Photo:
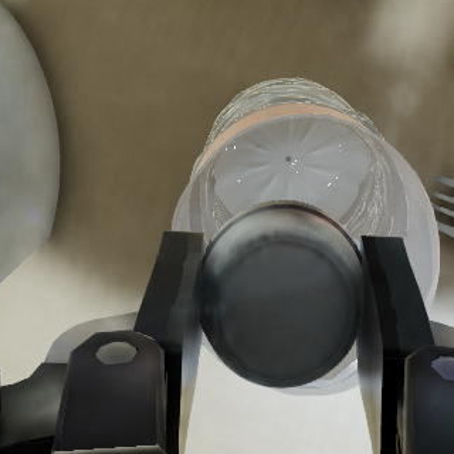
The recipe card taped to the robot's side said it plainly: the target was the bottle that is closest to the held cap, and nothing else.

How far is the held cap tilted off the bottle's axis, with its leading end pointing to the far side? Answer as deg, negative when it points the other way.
-1.3

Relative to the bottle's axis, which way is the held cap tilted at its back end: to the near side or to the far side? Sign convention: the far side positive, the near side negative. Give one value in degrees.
1.3

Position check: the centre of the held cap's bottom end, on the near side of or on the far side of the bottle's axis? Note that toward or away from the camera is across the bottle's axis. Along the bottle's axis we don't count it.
Near side

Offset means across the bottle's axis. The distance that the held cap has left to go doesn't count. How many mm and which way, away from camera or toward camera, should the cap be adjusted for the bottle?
10.0 mm away from the camera.

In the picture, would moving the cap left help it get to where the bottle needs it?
No

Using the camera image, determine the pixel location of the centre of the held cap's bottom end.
(281, 286)

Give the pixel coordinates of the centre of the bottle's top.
(313, 322)

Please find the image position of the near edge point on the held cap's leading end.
(270, 199)

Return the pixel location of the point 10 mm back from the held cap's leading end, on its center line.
(282, 306)

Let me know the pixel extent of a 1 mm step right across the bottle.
5.4

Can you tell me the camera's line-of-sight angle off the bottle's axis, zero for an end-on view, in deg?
19.6

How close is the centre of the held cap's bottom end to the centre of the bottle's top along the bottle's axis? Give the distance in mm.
8.7 mm

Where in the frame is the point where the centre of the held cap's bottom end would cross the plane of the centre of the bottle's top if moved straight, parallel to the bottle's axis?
(280, 271)

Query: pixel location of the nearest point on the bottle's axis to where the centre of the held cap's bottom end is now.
(316, 340)
